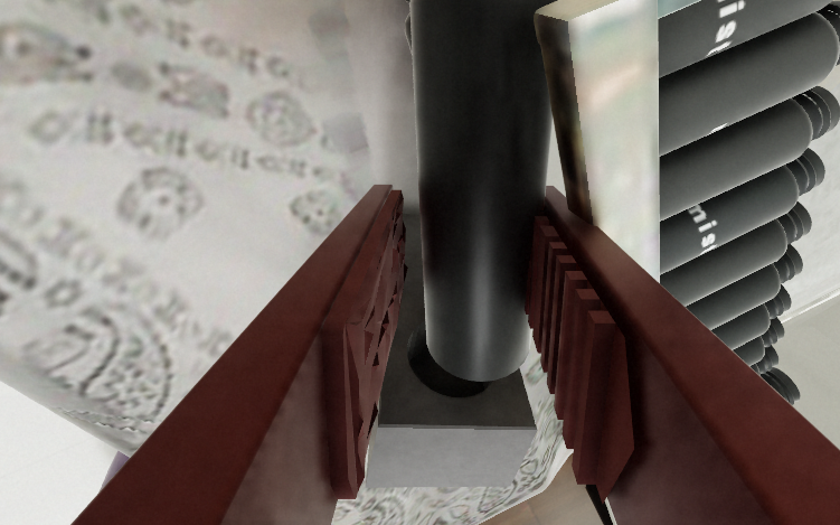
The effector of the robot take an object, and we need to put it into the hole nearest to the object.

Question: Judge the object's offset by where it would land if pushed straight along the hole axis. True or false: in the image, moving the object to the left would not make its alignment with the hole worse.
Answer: True
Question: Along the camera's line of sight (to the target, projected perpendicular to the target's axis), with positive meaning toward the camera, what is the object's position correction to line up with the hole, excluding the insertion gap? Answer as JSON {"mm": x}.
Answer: {"mm": -9.7}
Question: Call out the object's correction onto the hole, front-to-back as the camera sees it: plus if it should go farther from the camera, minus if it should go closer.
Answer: +9.7 mm
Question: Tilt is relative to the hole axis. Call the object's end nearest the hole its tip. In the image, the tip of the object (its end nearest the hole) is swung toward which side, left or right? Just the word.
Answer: right
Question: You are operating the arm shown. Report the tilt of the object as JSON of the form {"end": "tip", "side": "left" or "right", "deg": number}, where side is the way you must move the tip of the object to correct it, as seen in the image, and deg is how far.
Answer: {"end": "tip", "side": "left", "deg": 12}
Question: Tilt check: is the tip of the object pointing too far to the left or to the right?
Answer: right
